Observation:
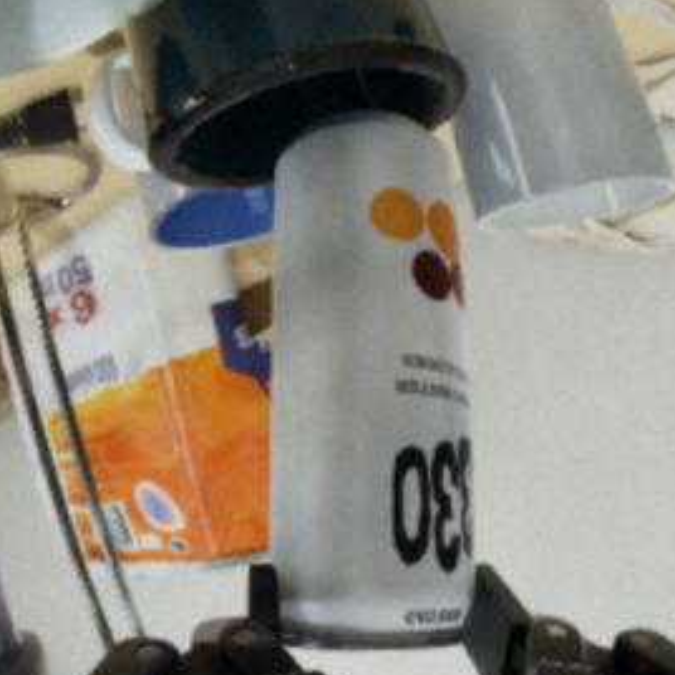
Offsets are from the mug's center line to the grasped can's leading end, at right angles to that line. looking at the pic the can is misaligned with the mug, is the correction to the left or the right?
to the left
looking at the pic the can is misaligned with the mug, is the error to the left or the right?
to the right
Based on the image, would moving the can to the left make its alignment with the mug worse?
No
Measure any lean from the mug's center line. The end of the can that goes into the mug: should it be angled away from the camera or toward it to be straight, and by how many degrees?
Toward the camera, 20°
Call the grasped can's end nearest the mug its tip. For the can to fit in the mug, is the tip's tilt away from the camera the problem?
Yes
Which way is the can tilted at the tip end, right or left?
Right
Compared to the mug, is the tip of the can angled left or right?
Right.
